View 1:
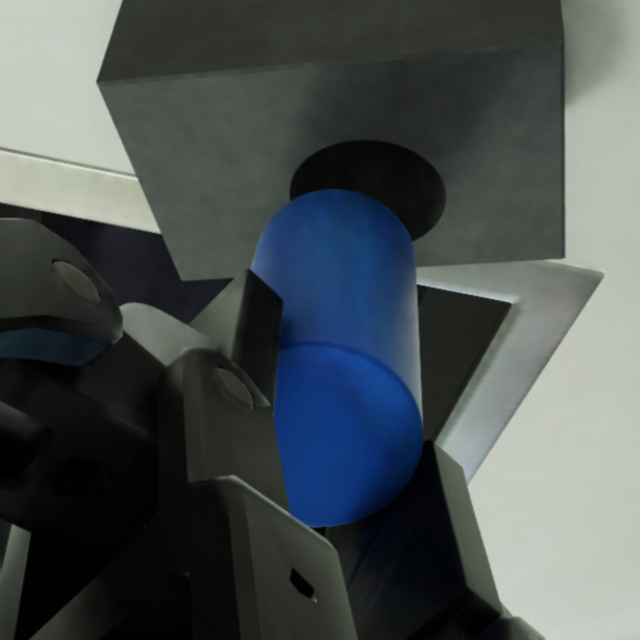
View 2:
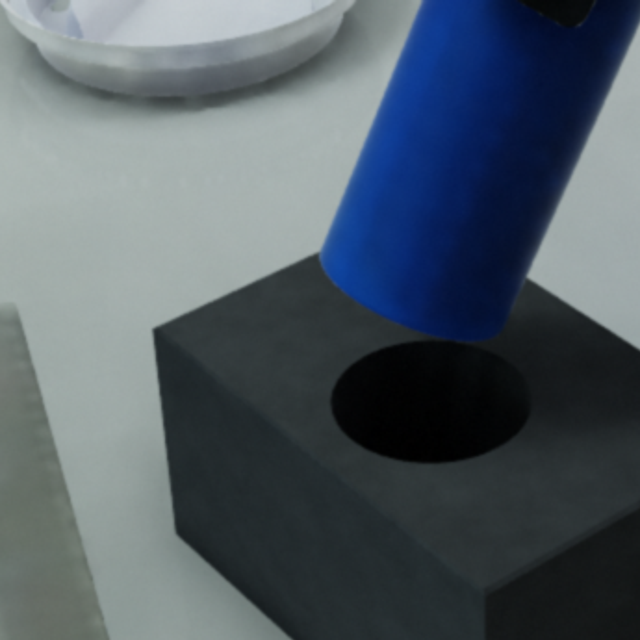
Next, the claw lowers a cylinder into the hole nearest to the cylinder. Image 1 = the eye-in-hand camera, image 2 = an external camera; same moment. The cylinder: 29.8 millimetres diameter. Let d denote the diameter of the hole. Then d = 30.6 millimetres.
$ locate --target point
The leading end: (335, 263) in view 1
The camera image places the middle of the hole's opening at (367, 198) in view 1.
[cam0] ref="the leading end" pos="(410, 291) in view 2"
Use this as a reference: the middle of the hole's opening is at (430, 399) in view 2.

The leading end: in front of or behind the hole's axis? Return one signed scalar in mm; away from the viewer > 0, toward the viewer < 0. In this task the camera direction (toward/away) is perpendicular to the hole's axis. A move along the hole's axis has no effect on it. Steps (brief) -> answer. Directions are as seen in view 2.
View 2: leading end at (410, 291), hole at (430, 399)
View 1: leading end at (335, 263), hole at (367, 198)
Let g be the gap along the axis, d the offset away from view 2's camera, and s the offset to the right in view 2
s ≈ -2.6 mm
In view 2 it looks 16.3 mm out along the axis: 0.79 g + 0.61 d = 16.3
In view 1 it looks -5.1 mm across the axis (right is positive): -0.89 d + 0.46 s = -5.1
Solving: g = 17.2 mm, d = 4.4 mm
Answer: 4.4
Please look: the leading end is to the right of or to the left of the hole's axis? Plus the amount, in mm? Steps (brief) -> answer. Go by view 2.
Leading end at (410, 291), hole at (430, 399)
Gap along the axis ≈ 17.2 mm
Pushed straight in, it lands at (413, 382)
Its miss has a component of 17.0 px to the left
Scale that way ≈ 6.56 px/mm
Offset = 17.0 / 6.56 = 2.6 mm
Answer: left, 2.6 mm
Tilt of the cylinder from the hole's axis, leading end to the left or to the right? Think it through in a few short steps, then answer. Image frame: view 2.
Leading end at (410, 291)
30 mm back along its center line: (488, 112)
If it were straight, that would be at (405, 117)
The difference has a component of 83.3 px to the right
At about 7.05 px/mm, that's 83.3 / 7.05 = 11.8 mm
Its rear end leans asin(11.8 / 30) = 23° that way, so its leading end points to the left
Answer: left
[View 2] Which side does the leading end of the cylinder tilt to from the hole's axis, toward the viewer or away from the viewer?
toward
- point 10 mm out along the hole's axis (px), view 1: (364, 235)
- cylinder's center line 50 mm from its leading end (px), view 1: (320, 398)
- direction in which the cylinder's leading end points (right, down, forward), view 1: [0.03, -0.43, 0.90]
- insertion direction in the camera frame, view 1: [0.06, -0.78, 0.62]
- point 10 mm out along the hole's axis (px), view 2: (429, 346)
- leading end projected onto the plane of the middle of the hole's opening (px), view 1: (341, 197)
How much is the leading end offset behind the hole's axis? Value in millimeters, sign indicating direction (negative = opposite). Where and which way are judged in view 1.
0.4
